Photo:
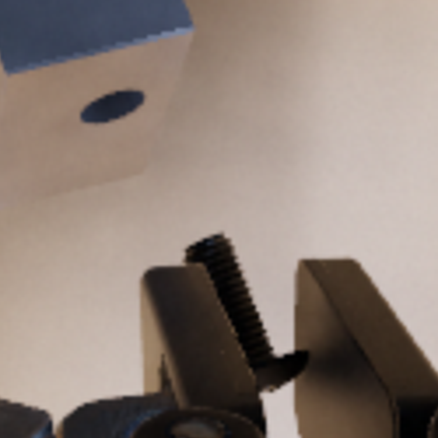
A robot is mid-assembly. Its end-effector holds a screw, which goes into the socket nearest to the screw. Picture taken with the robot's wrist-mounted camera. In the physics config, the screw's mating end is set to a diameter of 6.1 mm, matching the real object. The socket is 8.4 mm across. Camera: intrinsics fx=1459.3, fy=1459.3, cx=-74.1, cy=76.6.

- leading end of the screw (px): (203, 240)
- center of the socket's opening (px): (112, 107)
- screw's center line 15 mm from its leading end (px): (250, 364)
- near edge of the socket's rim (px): (107, 94)
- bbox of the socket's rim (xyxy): [80, 89, 145, 123]
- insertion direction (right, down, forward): [-0.26, -0.85, 0.45]
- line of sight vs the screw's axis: 81°
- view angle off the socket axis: 67°
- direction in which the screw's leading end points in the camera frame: [-0.30, -0.90, 0.31]
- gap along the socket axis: 20.8 mm
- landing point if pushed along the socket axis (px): (144, 87)
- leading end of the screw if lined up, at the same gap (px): (169, 258)
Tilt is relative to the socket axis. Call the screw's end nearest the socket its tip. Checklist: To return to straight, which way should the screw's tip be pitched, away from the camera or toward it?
The tip should be pitched 9° away from the camera.
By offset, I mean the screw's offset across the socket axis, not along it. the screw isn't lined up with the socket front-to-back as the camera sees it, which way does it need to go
back, away from the camera
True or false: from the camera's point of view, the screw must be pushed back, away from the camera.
True
